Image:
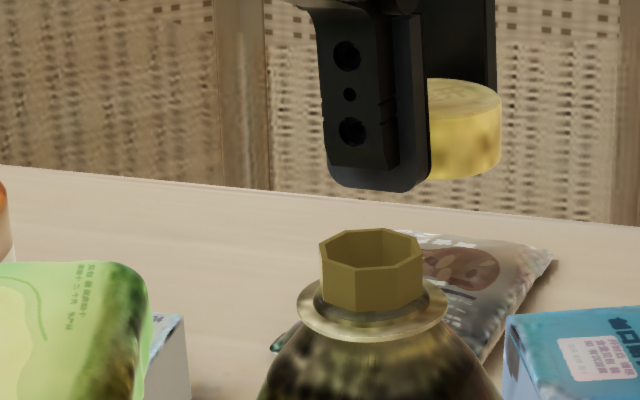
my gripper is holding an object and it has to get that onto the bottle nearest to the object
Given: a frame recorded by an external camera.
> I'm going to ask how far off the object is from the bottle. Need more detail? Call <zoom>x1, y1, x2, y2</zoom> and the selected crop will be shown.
<zoom>290, 0, 640, 350</zoom>
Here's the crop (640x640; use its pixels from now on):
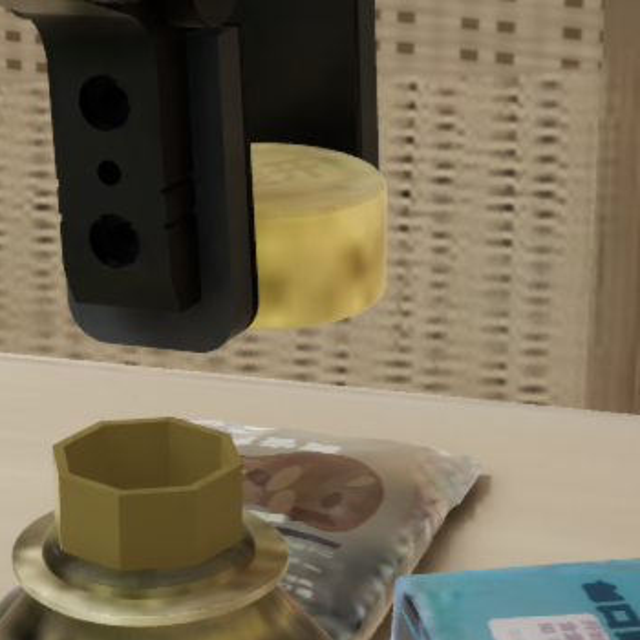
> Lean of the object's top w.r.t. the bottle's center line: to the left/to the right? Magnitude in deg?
right, 1.8°
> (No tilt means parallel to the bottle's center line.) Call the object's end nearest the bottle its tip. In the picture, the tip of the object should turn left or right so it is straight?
right
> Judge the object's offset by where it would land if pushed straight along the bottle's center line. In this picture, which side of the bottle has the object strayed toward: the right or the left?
It has strayed toward the right.
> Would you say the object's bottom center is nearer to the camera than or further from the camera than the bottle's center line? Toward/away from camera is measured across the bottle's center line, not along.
nearer
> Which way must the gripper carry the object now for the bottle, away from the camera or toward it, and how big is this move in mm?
Away from the camera, 1.3 mm.
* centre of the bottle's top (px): (145, 454)
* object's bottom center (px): (263, 288)
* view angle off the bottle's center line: 65.9°
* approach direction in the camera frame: [0.03, 0.93, 0.38]
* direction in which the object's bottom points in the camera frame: [0.00, 0.93, 0.37]
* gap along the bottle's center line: 22.8 mm
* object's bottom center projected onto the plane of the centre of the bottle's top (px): (263, 457)
